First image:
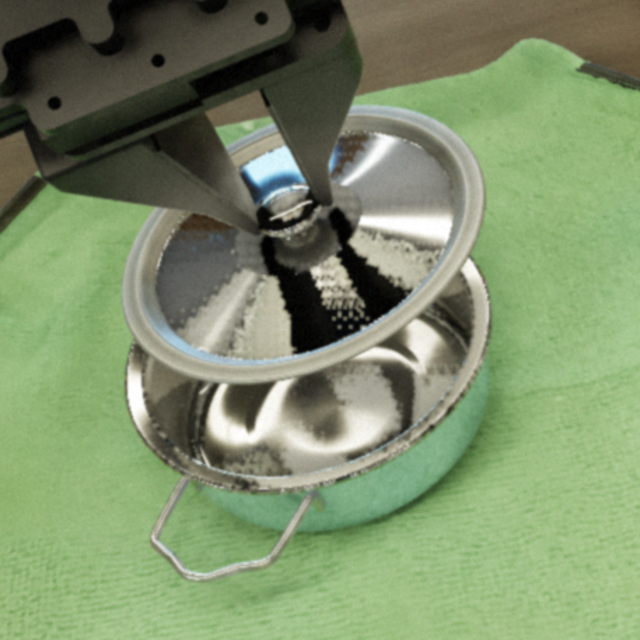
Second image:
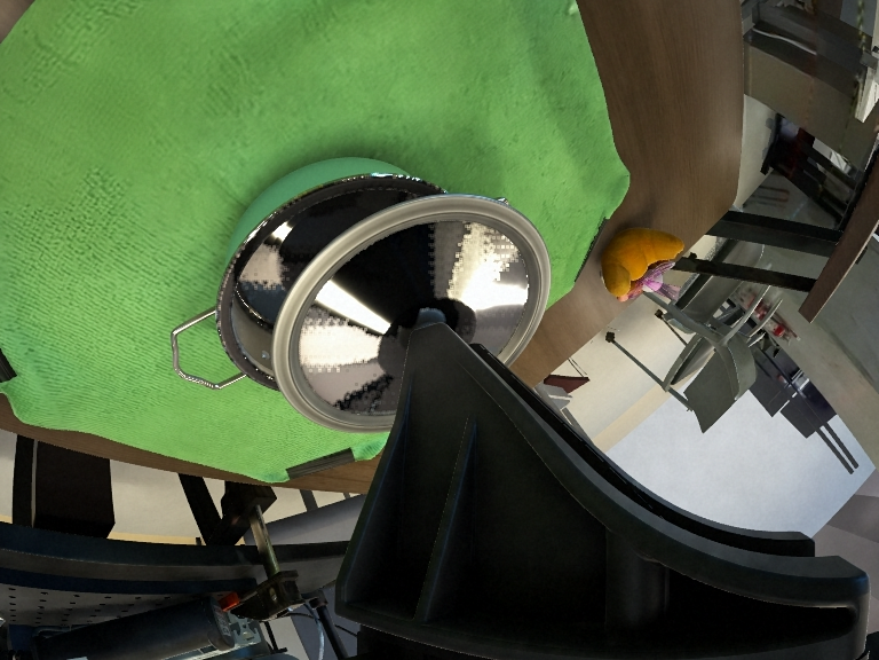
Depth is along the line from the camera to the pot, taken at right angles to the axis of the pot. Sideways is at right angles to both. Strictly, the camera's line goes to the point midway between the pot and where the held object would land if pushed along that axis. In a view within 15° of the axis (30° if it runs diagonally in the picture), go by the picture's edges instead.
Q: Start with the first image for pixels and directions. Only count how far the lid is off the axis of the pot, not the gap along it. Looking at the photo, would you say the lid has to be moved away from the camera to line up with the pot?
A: No

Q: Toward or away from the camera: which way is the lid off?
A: Away from the camera

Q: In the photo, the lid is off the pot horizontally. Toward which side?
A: The right side

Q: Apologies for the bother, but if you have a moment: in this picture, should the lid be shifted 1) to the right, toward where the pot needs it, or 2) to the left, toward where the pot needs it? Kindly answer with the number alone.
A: 2

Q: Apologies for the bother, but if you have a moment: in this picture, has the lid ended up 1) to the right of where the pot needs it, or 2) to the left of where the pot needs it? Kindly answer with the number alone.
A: 1

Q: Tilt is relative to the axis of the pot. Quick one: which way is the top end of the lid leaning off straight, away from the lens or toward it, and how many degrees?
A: Away from the lens, 2°

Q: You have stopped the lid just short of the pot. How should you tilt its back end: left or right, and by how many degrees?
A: Right, 5°

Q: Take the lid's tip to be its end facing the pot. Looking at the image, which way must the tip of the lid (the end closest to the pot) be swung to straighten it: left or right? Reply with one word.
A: left

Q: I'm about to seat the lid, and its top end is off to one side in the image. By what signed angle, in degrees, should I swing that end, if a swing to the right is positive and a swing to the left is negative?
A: 5°
